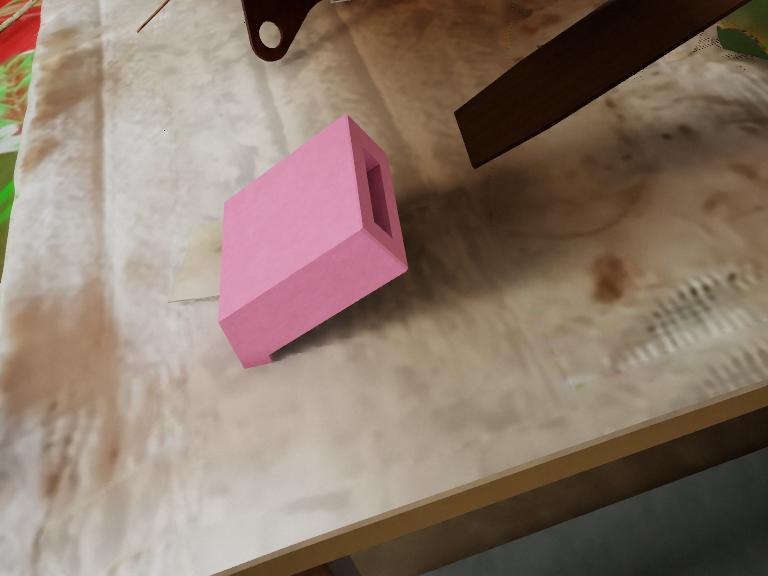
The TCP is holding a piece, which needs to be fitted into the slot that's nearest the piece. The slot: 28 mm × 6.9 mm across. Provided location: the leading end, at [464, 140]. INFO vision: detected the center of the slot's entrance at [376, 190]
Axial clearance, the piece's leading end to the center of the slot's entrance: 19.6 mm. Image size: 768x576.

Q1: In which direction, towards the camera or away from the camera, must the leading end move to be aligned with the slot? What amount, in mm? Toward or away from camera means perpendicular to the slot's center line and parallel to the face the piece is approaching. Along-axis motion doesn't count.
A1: Towards, 20 mm
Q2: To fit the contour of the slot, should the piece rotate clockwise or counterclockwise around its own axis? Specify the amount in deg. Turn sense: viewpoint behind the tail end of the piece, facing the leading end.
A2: Clockwise, 10°
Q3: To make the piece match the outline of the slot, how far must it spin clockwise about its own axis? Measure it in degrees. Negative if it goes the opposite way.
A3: 10
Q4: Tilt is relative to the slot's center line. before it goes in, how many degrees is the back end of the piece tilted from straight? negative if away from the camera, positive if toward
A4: +3°
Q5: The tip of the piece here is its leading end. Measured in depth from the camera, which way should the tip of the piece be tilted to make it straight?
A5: Toward the camera
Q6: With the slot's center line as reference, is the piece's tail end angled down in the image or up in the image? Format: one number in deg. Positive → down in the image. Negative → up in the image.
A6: 0
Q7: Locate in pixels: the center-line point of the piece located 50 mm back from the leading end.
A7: [649, 17]
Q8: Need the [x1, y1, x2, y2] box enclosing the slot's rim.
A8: [362, 146, 392, 238]
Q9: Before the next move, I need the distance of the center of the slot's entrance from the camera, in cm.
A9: 18.4 cm
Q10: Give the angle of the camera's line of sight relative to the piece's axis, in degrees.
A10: 76°
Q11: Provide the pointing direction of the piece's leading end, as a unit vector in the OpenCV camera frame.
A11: [-0.78, 0.46, 0.42]
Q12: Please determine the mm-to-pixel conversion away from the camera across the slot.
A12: 1.4
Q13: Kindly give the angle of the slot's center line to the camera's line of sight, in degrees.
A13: 71°
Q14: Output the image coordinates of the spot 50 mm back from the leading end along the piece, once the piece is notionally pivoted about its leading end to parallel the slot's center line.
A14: [648, 16]
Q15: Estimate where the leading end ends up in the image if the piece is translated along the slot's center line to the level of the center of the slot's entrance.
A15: [400, 182]
